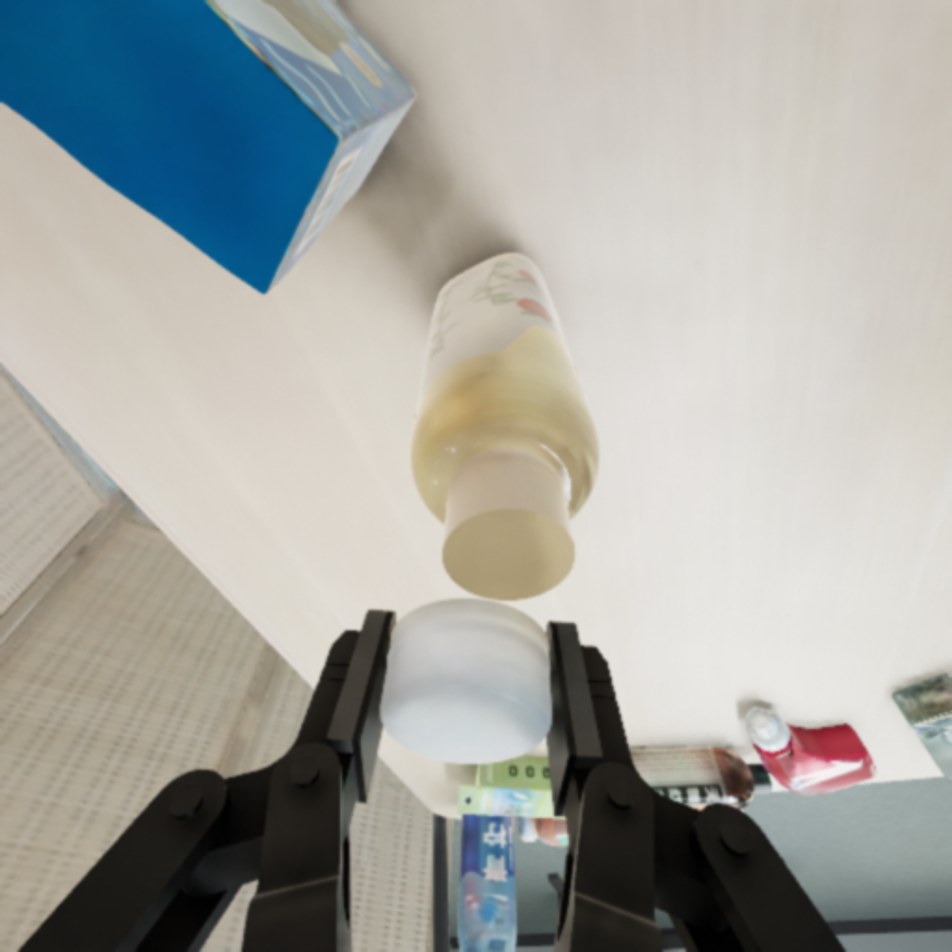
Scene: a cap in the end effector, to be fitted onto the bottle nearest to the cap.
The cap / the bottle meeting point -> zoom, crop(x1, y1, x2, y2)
crop(240, 490, 580, 830)
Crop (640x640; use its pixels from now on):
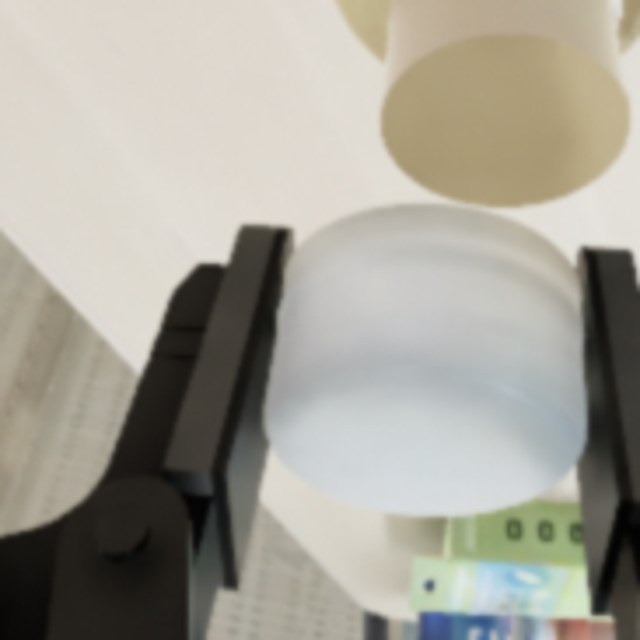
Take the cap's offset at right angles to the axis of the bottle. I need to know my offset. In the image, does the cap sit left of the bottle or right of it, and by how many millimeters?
Left of it, 10 mm
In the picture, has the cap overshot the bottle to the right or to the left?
It has overshot to the left.
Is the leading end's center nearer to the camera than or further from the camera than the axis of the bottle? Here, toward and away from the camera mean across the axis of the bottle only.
Further
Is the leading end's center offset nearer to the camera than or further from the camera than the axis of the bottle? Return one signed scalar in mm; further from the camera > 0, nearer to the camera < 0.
16
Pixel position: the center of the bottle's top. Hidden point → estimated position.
[504, 127]
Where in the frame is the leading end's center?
[431, 296]
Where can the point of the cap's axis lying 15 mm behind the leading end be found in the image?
[426, 403]
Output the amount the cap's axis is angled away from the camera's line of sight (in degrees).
57
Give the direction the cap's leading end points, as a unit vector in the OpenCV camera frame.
[0.03, -0.62, 0.78]
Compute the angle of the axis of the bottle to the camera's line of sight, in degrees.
47
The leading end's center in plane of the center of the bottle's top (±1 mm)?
No
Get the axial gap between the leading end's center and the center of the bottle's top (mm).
16
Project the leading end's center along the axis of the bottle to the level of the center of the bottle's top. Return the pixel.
[434, 199]
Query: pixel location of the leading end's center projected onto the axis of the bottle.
[508, 225]
